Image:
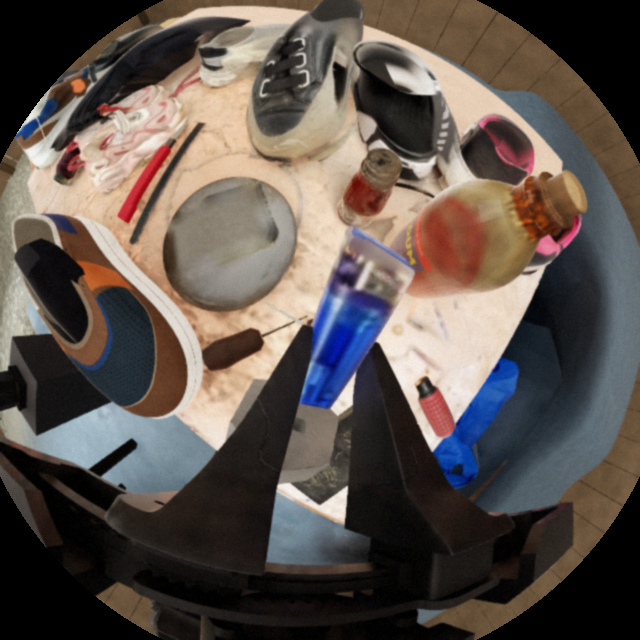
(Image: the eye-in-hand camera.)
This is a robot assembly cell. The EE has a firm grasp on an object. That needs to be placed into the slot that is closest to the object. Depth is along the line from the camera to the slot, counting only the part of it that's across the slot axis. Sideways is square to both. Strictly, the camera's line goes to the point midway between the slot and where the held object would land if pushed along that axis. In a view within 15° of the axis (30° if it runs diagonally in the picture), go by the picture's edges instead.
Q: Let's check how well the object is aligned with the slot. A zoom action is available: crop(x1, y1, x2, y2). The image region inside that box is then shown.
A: crop(160, 230, 430, 500)
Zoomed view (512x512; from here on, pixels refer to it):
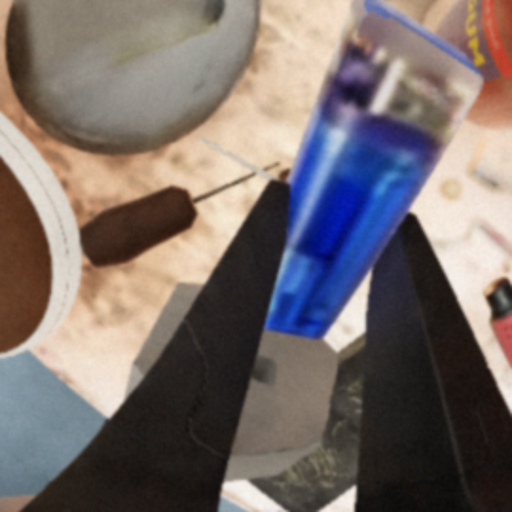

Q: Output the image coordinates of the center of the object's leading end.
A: (282, 321)

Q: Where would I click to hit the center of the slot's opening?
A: (245, 361)

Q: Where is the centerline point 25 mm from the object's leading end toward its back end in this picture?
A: (312, 264)

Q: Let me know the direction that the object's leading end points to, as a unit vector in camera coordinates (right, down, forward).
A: [-0.29, 0.74, 0.61]

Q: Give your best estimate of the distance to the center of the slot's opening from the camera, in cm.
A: 15.1 cm

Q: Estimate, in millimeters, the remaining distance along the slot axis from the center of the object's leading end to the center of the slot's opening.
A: 33.8 mm

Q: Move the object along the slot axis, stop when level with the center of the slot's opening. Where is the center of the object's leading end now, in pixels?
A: (244, 376)

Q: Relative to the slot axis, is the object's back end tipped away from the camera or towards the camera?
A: towards

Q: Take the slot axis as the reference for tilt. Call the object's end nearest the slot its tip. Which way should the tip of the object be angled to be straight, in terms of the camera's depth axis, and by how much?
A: Toward the camera, 5°

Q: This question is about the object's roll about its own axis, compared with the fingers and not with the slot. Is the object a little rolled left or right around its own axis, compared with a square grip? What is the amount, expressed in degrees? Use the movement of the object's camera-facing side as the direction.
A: 1° left

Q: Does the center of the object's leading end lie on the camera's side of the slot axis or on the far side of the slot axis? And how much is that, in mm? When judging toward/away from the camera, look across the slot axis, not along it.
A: 4.8 mm to the camera's side

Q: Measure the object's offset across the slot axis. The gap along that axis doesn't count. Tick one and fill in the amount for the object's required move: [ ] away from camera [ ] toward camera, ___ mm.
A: Away from camera, 4.8 mm

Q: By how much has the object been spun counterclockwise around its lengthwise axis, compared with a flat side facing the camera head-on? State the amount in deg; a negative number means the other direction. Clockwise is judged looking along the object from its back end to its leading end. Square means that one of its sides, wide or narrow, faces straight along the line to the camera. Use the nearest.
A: +18

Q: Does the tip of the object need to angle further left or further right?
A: Further left

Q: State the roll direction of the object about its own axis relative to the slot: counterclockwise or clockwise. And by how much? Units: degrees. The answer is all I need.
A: 11° counterclockwise

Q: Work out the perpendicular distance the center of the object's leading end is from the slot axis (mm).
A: 5.4
